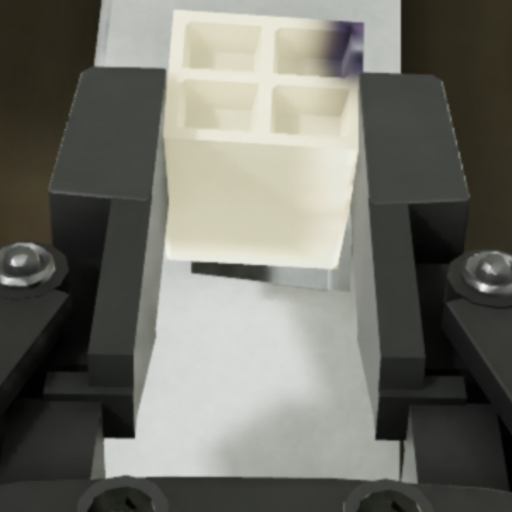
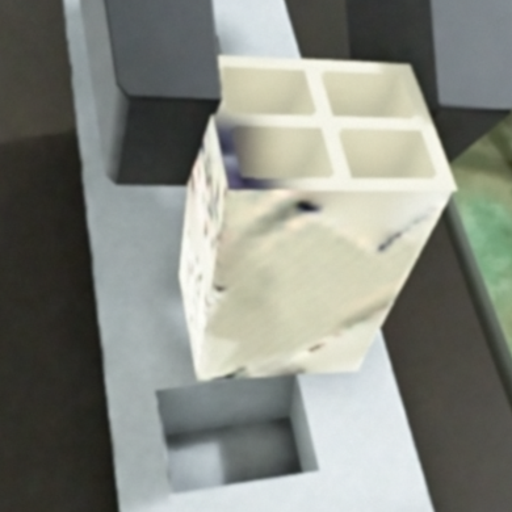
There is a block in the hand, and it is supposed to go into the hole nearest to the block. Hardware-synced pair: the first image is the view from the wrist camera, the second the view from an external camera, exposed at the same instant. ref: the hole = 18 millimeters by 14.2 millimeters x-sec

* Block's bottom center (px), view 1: (255, 205)
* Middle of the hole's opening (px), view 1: (273, 225)
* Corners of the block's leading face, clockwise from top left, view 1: (175, 143), (340, 153), (337, 269), (165, 259)
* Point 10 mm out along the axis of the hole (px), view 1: (292, 185)
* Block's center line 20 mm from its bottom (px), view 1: (264, 102)
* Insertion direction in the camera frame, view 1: [-0.23, 0.46, 0.86]
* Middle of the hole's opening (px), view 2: (235, 429)
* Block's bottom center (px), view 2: (269, 321)
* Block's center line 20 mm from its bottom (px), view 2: (314, 166)
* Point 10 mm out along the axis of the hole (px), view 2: (235, 386)
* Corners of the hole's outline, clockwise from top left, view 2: (154, 390), (296, 370), (319, 471), (169, 494)
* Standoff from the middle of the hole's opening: 13.8 mm
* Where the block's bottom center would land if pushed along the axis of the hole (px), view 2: (264, 389)
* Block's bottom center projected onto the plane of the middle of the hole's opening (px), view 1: (231, 261)
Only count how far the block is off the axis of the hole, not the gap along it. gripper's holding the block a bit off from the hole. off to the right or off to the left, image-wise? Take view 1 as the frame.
to the left
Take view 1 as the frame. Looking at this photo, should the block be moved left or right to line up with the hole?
It should be moved right.
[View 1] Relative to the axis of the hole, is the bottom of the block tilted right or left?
Right
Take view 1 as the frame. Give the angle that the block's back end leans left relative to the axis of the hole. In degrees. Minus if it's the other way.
+8
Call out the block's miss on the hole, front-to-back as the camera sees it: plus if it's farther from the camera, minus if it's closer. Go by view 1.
-6.2 mm
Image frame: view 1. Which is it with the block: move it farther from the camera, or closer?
Move it farther from the camera, 6.2 mm.
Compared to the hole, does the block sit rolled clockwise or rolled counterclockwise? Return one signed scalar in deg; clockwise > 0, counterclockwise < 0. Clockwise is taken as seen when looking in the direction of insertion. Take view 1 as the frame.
0
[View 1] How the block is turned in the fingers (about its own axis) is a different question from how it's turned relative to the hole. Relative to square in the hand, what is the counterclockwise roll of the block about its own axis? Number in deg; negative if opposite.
-1
